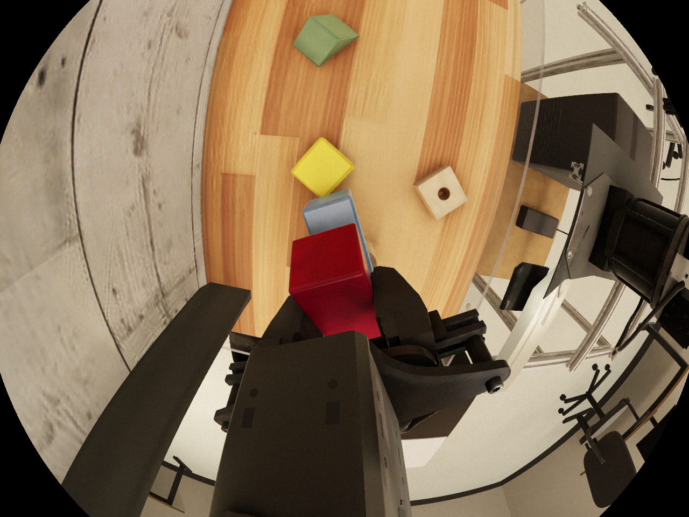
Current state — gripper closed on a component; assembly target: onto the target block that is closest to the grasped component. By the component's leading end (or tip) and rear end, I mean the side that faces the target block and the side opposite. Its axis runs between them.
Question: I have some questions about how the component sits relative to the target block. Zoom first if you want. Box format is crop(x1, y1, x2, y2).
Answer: crop(200, 180, 420, 400)
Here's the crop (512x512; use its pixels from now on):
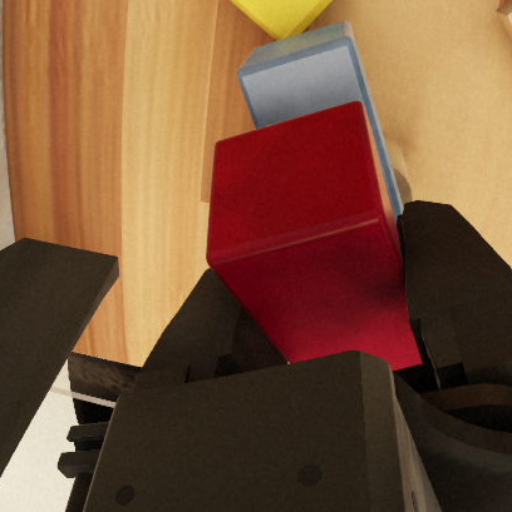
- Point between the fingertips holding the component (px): (338, 263)
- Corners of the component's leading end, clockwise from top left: (212, 138), (360, 95), (417, 271), (310, 298)
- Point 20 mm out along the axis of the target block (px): (328, 211)
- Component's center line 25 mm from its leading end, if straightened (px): (328, 278)
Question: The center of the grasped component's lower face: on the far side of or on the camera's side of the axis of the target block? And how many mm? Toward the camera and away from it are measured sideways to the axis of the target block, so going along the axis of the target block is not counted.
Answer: Far side, 5.0 mm
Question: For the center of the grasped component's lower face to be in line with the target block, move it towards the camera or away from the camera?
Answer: Towards
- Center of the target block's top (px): (330, 172)
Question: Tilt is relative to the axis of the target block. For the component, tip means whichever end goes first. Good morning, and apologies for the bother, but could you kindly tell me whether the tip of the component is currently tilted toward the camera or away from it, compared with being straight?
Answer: Toward
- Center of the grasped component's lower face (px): (330, 215)
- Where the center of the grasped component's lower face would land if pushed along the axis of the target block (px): (331, 191)
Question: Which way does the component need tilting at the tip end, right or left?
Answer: Right
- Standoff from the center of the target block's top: 12.4 mm
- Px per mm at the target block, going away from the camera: 3.9
